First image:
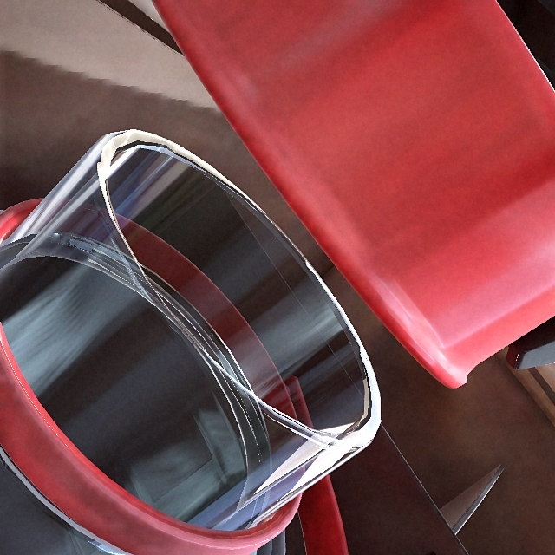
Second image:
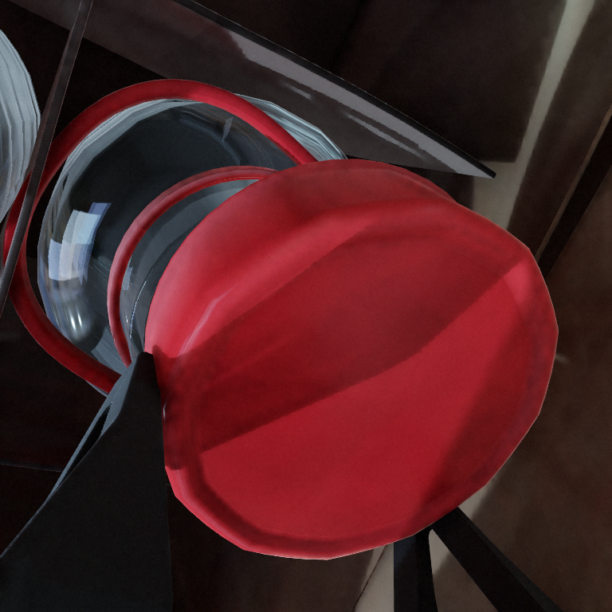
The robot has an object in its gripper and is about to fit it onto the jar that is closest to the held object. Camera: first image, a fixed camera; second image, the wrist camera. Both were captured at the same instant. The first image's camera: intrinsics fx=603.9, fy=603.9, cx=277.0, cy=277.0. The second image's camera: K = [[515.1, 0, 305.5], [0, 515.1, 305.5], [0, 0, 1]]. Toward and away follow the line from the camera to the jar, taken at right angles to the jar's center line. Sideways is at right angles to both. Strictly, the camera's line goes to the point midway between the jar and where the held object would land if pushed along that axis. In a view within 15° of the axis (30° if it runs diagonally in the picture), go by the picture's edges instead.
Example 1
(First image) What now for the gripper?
Swing the object's rear end 5 deg toward the top of the picture and 5 deg toward the viewer, pivoting on its leading end. Shift the object 9.0 mm toward the bottom of the picture and 9.7 mm away from the viewer. Then guide it straight on.
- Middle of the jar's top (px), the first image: (256, 274)
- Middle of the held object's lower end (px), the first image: (309, 176)
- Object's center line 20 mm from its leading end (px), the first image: (383, 120)
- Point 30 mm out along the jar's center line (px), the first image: (345, 196)
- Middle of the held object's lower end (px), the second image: (330, 339)
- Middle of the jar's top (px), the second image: (274, 336)
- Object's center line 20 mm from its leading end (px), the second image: (354, 375)
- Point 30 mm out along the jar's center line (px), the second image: (305, 375)
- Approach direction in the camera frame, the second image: [-0.37, -0.35, 0.86]
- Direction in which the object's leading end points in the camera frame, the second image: [-0.28, -0.43, 0.85]
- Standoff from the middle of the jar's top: 28.2 mm
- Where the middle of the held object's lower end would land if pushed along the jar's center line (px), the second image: (298, 307)
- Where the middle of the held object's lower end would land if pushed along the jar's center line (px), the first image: (221, 256)
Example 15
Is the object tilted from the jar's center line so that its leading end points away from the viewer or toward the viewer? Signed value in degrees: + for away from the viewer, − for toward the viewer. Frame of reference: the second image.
-1
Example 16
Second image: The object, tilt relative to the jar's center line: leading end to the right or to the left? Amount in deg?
Right, 7 deg
